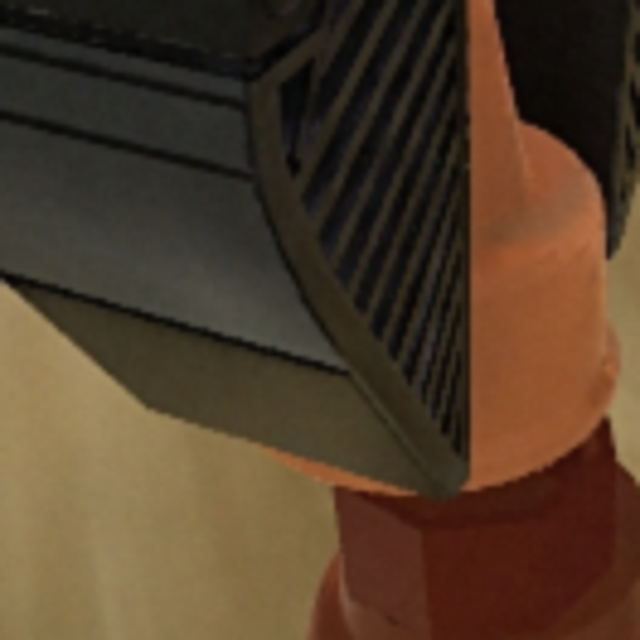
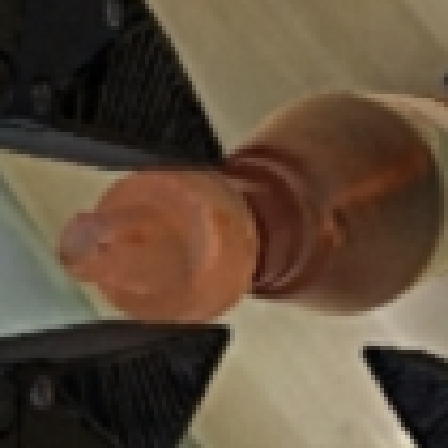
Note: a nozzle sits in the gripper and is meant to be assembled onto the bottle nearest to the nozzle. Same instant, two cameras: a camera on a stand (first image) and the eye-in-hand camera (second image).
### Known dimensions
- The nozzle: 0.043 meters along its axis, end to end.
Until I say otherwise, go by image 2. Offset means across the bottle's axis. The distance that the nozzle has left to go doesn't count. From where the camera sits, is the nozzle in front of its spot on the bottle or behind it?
behind
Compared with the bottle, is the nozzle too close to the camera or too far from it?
Too far
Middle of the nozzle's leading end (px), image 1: (419, 372)
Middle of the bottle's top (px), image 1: (467, 425)
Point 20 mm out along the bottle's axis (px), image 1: (456, 233)
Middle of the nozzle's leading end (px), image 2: (187, 245)
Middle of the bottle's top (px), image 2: (214, 241)
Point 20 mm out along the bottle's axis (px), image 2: (171, 252)
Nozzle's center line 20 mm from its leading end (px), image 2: (140, 245)
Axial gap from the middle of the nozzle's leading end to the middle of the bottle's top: 5 mm
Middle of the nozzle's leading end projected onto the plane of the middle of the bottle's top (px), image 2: (197, 242)
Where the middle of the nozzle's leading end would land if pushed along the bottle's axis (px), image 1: (423, 416)
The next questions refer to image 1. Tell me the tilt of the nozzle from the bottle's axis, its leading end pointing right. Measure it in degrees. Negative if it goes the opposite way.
-3
